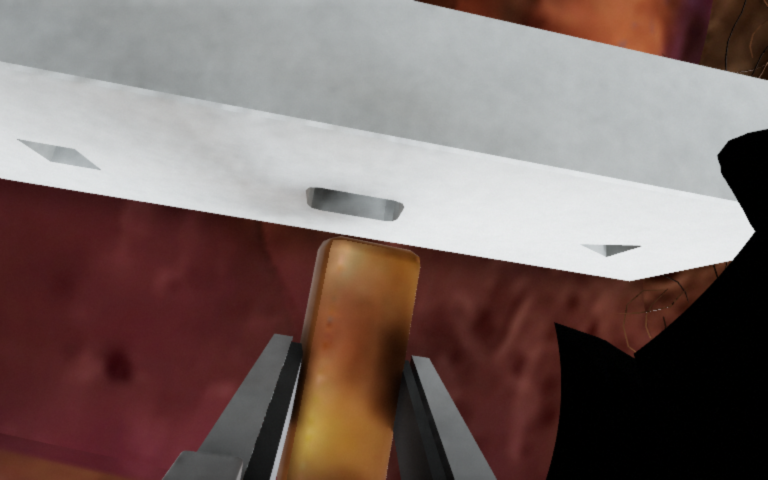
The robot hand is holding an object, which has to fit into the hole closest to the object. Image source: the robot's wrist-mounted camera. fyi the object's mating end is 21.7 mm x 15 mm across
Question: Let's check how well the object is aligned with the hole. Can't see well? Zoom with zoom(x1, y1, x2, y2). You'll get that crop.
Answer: zoom(110, 30, 560, 480)
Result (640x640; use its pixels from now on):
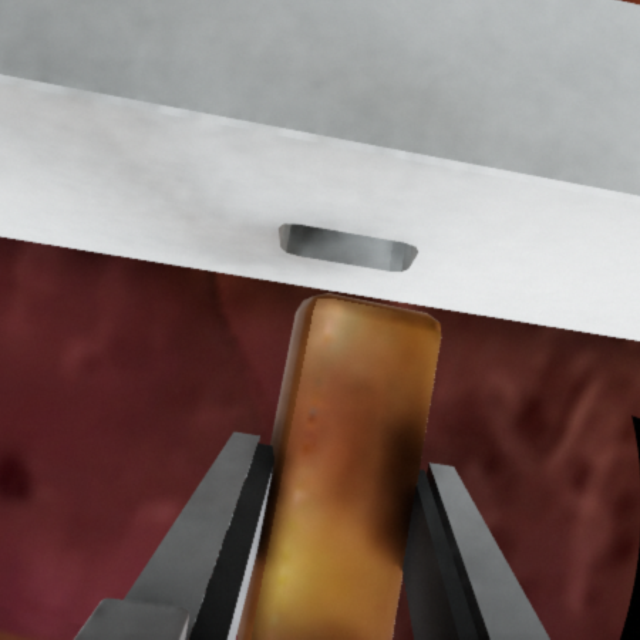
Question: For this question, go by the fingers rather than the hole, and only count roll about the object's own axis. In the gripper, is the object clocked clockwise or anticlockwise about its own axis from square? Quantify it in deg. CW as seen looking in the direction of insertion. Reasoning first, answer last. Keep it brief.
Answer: Across its leading end, its midline runs from [307, 292] to [430, 317]
Square in the fingers, that would run from [306, 293] to [433, 316]
So it's rolled about 10° clockwise
=> 10° clockwise
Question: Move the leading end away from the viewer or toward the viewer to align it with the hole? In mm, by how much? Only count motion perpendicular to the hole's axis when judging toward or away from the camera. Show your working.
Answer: Leading end at [370, 305], hole at [347, 249]
Gap along the axis ≈ 10.6 mm
Pushed straight in, it lands at [379, 242]
Its miss has a component of 12.2 px toward the viewer
Scale that way ≈ 1.98 px/mm
Offset = 12.2 / 1.98 = 6.2 mm
=> 6.2 mm away
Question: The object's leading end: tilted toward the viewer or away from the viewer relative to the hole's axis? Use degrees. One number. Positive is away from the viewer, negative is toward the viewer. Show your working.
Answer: If it were straight, the object would be seen about 76° from end-on
It's seen about 84° from end-on
Its back end leans 84 - 76 = 8° away from the viewer, so its leading end points toward the viewer
=> -8
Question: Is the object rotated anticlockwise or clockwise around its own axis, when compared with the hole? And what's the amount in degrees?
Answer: 11° clockwise
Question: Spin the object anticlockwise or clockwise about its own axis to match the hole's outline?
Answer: Anticlockwise
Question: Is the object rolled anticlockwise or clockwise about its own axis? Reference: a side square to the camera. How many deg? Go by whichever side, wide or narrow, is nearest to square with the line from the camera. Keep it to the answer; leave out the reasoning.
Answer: 15° clockwise
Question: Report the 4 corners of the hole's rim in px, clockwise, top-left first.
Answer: [277, 220], [422, 245], [405, 274], [281, 253]
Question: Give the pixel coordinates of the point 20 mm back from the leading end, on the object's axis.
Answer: [348, 432]
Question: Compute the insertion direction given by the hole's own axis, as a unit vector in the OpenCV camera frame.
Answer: [0.13, -0.96, 0.25]
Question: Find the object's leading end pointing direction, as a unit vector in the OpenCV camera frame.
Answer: [0.17, -0.98, 0.12]
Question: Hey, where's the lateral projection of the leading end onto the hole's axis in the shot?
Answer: [337, 308]
